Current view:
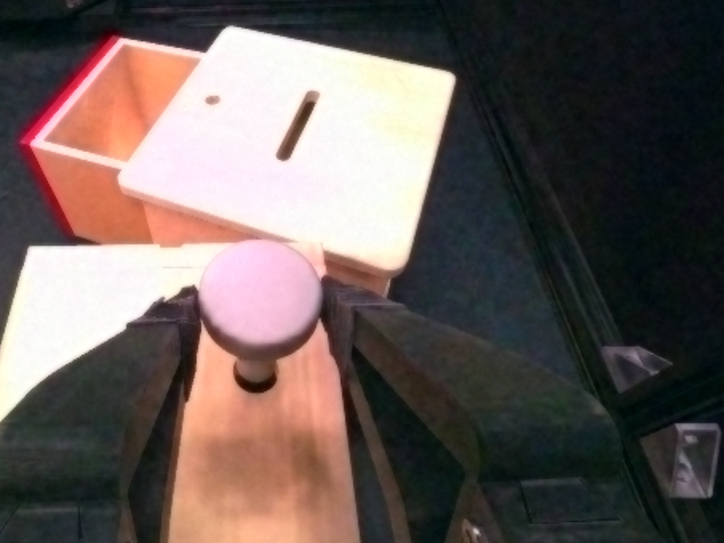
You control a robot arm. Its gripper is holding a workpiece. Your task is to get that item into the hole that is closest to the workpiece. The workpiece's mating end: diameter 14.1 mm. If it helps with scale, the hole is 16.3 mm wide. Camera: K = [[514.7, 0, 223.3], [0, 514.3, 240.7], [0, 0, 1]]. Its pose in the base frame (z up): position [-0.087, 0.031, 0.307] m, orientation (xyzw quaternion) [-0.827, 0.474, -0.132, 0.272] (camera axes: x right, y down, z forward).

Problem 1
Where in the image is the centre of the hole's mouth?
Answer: [256, 370]

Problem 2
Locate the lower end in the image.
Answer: [255, 364]

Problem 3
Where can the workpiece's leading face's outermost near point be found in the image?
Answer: [255, 382]

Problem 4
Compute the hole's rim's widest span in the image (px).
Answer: 46 px

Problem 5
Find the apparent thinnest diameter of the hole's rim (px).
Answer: 43 px

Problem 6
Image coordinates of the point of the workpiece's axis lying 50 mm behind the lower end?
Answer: [259, 297]

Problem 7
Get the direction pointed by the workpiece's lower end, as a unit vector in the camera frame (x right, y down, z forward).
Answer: [0.03, 0.56, 0.82]

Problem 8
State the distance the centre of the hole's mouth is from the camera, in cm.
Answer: 19.1 cm

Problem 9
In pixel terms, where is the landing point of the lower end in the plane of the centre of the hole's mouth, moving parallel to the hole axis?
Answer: [255, 366]

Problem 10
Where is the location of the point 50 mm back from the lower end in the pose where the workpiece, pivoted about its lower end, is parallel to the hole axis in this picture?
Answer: [257, 295]

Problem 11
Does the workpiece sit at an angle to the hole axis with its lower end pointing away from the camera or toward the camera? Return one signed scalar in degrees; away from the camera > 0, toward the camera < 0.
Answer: +1

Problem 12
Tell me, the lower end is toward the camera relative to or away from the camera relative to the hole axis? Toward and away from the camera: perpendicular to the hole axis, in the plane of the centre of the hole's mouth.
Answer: away

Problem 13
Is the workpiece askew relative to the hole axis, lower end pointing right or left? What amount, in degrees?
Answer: left, 1°

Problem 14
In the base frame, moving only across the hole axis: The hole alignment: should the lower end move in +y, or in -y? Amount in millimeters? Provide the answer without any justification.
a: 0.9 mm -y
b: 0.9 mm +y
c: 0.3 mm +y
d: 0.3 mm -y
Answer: a

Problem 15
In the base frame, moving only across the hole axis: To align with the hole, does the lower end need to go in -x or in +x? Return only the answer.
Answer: -x

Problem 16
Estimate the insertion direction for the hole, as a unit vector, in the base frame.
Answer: [0.00, 0.00, -1.00]

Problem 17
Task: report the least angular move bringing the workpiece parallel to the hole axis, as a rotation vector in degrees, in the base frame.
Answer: [-1, 0, 0]

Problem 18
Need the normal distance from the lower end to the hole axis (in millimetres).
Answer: 1.7 mm

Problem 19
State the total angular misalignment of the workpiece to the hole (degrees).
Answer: 1°
